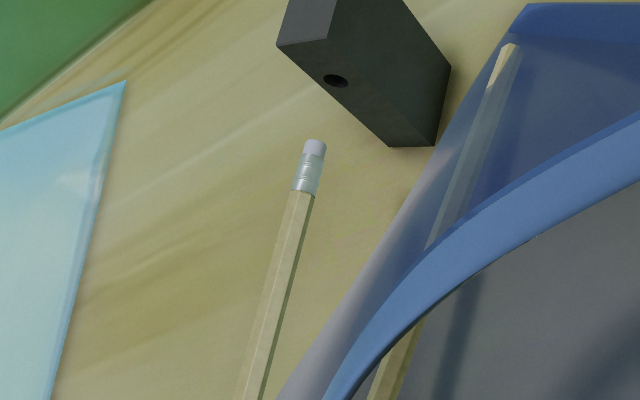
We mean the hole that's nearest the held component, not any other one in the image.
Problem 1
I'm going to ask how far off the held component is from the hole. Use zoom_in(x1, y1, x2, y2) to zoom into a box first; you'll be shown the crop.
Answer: zoom_in(190, 0, 440, 250)
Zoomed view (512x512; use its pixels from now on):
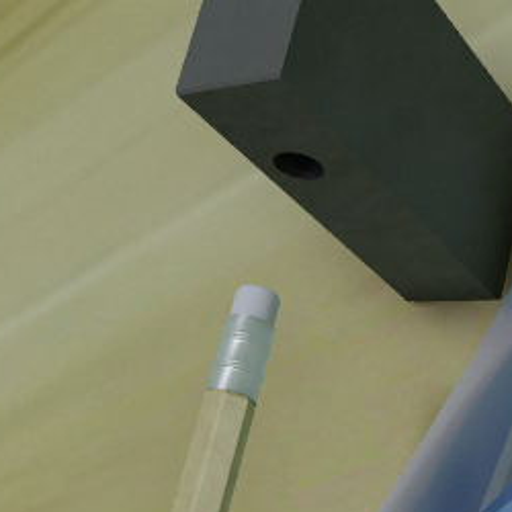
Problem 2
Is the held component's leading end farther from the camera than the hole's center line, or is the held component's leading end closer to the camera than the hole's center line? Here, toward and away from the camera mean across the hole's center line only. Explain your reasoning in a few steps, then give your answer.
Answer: Leading end at [259, 293], hole at [298, 166]
Gap along the axis ≈ 25.0 mm
Pushed straight in, it lands at [298, 151]
Its miss has a component of 14.4 px closer to the camera
Scale that way ≈ 2.85 px/mm
Offset = 14.4 / 2.85 = 5.1 mm
Answer: closer
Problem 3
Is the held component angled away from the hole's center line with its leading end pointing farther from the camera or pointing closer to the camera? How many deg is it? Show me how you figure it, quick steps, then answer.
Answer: If it were straight, the held component would be seen about 70° from end-on
It's seen about 66° from end-on
Its back end leans 70 - 66 = 4° closer to the camera, so its leading end points farther from the camera
Answer: 4° farther
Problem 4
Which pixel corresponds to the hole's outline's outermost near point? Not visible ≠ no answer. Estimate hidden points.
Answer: [301, 154]
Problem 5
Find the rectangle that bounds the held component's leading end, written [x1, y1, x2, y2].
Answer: [237, 282, 281, 303]
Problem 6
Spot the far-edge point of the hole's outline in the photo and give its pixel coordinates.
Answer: [295, 177]
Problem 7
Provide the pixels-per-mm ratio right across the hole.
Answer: 6.1
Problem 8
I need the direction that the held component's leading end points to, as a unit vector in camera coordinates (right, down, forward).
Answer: [0.24, -0.92, 0.32]
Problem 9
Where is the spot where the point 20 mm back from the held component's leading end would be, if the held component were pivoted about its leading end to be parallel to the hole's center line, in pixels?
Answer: [226, 414]
